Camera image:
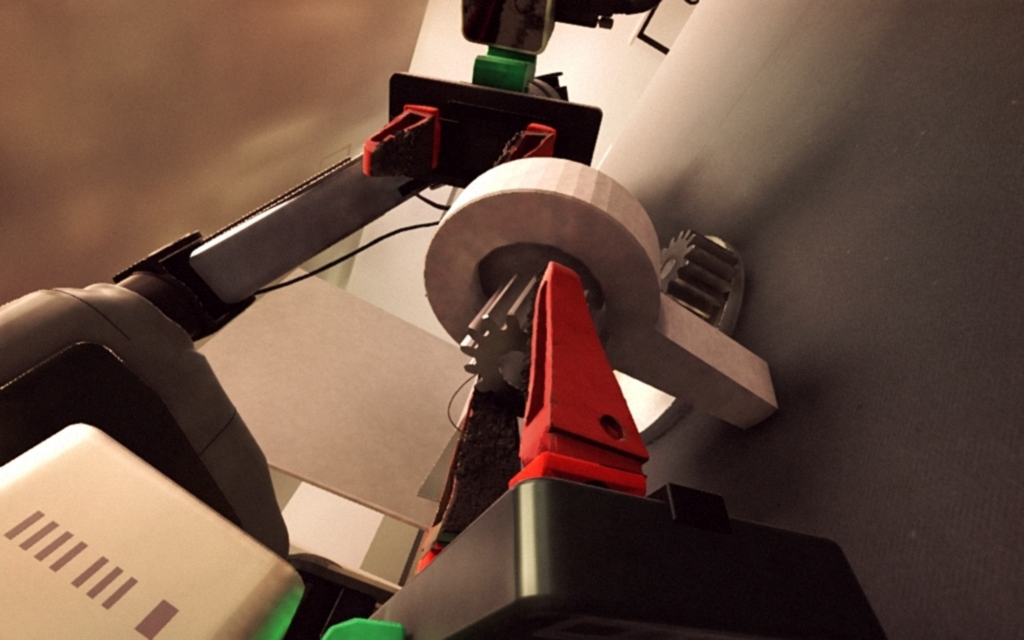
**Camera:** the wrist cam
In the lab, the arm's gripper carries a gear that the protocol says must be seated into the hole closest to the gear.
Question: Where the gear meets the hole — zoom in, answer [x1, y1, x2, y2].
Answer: [380, 140, 720, 480]
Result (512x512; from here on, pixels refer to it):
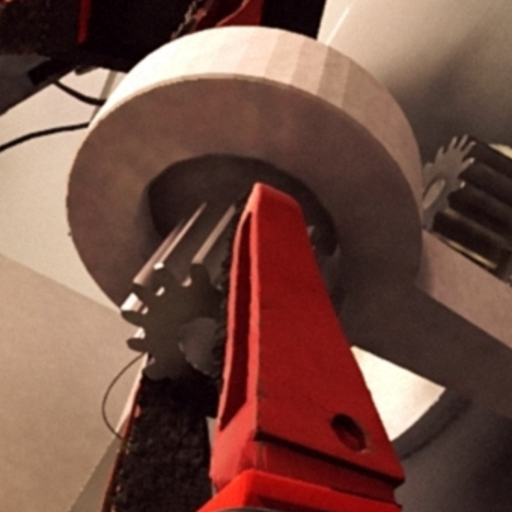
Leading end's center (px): (254, 277)
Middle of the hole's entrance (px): (233, 244)
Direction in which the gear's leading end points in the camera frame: [0.38, -0.56, 0.74]
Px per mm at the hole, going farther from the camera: 3.4
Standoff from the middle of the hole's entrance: 3.8 mm
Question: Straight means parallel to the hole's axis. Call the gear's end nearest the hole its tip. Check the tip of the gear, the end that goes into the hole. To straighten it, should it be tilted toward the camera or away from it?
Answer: Toward the camera
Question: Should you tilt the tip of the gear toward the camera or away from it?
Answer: toward
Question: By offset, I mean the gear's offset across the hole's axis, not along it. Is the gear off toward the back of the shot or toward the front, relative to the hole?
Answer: Toward the back
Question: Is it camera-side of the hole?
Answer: No.
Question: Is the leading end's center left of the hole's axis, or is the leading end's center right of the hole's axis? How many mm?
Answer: Right, 6.9 mm
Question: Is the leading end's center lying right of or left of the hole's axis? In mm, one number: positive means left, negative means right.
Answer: -6.9
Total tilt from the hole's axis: 9°
